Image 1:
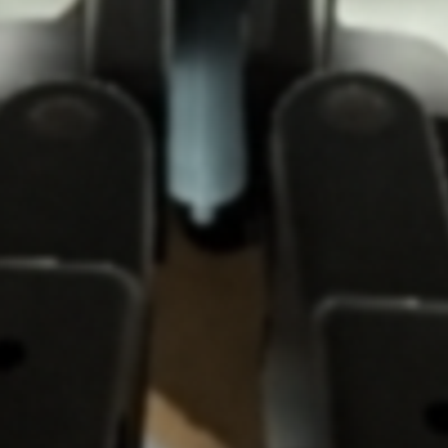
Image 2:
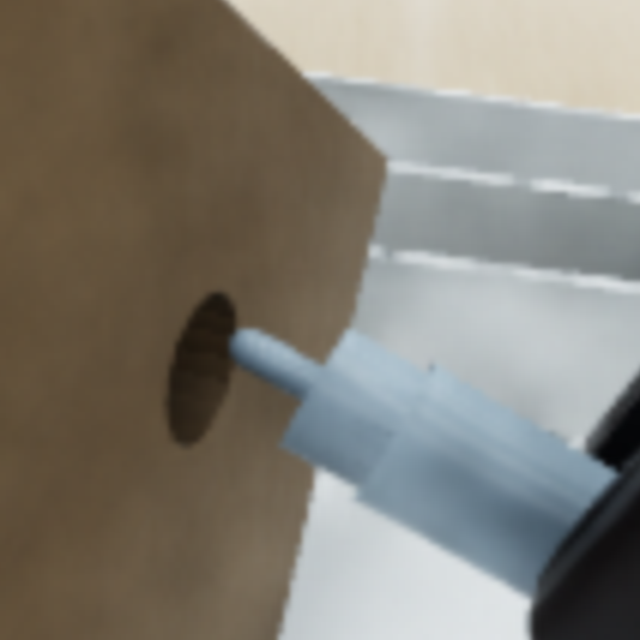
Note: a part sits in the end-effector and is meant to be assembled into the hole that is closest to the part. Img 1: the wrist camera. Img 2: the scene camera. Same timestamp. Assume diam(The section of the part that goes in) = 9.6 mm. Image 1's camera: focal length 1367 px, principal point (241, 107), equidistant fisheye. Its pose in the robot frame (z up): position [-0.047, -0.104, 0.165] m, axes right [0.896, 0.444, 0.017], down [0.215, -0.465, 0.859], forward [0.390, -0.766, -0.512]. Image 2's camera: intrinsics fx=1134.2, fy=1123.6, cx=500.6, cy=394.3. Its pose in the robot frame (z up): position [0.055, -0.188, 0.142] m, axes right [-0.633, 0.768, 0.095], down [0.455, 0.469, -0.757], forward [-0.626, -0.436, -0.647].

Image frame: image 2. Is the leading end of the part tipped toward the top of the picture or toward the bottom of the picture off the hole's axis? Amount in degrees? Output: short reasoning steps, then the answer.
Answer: Leading end at (231, 337)
20 mm back along its center line: (478, 482)
If it were straight, that would be at (511, 402)
The difference has a component of 85.9 px toward the bottom of the picture
At about 14.37 px/mm, that's 85.9 / 14.37 = 6.0 mm
Its tail end leans asin(6.0 / 20) = 17° that way, so its leading end points toward the top of the picture
=> up, 17°
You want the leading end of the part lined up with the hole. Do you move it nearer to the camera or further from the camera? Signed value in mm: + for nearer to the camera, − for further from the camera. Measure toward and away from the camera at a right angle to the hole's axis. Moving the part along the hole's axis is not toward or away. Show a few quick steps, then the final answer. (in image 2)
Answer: Image 2: leading end at (231, 337), hole at (203, 369)
Image 1: leading end at (203, 220), hole at (221, 213)
Let g be the gap along the axis, d the offset away from image 2's camera, and s the offset downward in image 2
s ≈ -2.6 mm
In image 2 it looks 1.3 mm out along the axis: 0.93 g + 0.37 d + 0.01 s = 1.3
In image 1 it looks -2.2 mm across the axis (right is positive): -0.75 d + 0.66 s = -2.2
Solving: g = 1.2 mm, d = 0.6 mm
=> 0.6
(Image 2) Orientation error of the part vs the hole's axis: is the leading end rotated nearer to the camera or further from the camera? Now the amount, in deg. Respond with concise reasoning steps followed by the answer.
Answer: If it were straight, the part would be seen about 69° from end-on
It's seen about 83° from end-on
Its tail end leans 83 - 69 = 14° further from the camera, so its leading end points nearer to the camera
=> nearer, 14°
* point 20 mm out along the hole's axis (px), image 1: (222, 131)
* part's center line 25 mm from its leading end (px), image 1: (207, 49)
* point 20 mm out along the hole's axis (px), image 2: (484, 436)
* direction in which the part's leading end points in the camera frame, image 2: [-0.85, -0.51, -0.11]
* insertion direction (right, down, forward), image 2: [-0.97, -0.23, 0.12]
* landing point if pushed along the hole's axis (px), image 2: (216, 334)
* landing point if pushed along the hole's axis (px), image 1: (203, 224)
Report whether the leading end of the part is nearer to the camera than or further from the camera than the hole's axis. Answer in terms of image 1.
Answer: nearer
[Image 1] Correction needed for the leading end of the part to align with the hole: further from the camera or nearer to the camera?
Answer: further
